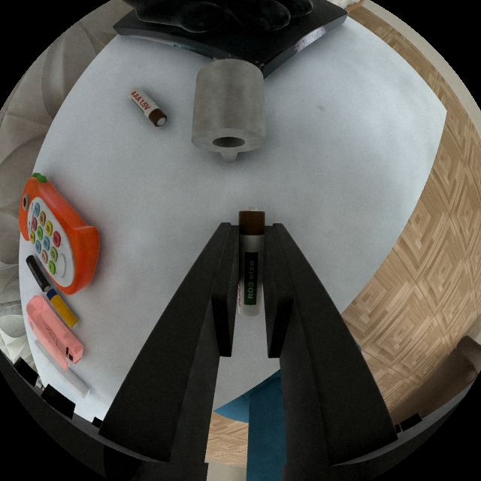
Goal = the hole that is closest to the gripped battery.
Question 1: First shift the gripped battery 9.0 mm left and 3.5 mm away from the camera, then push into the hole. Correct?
Yes. It's already straight, so go ahead.
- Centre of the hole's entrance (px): (228, 142)
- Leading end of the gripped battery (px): (252, 207)
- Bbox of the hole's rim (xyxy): [212, 136, 245, 147]
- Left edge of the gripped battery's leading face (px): (239, 207)
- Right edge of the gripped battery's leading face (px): (264, 207)
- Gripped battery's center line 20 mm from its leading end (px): (251, 258)
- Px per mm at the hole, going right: 2.5
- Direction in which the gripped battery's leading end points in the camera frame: [0.01, -0.98, -0.19]
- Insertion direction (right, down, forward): [0.00, -0.98, -0.18]
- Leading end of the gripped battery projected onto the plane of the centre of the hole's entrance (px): (251, 139)
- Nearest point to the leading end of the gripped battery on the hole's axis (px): (228, 207)
